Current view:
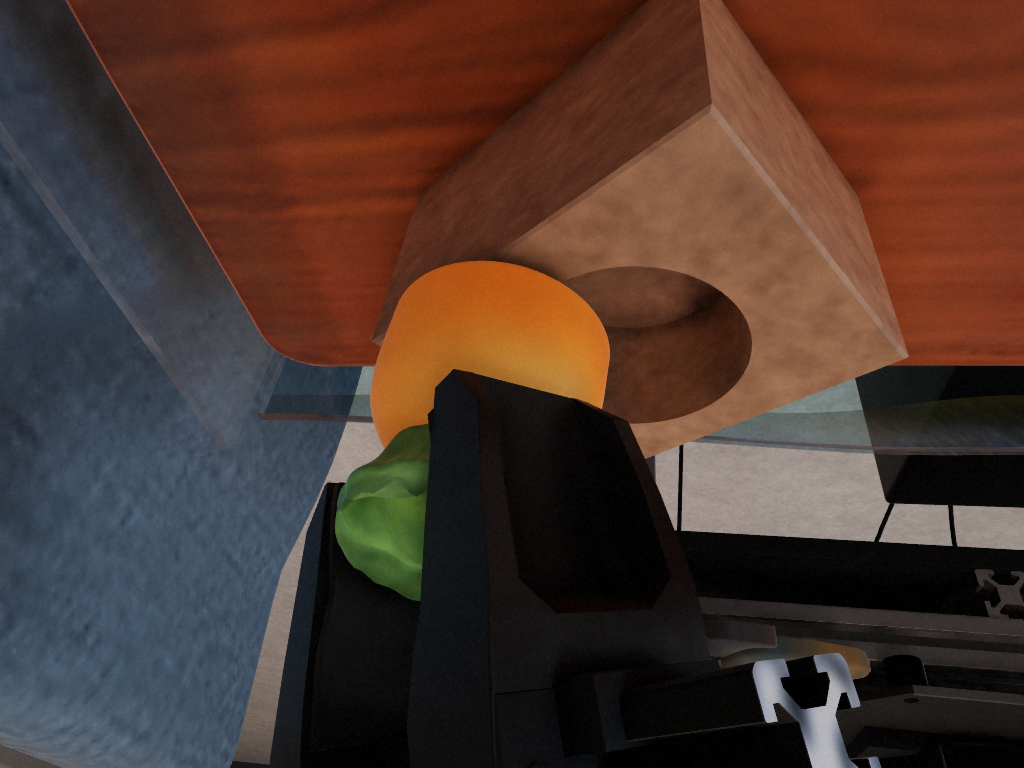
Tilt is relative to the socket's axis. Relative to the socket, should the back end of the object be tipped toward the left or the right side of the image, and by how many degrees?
Toward the right side, 4 degrees

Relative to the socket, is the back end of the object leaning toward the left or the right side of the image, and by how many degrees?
Toward the left side, 4 degrees

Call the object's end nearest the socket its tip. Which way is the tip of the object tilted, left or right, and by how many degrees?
Right, 4 degrees

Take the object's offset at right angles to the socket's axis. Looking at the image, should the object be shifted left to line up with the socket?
No

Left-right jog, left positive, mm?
-23 mm

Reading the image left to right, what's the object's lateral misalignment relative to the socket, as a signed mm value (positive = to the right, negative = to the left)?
-23 mm

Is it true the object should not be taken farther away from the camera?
No
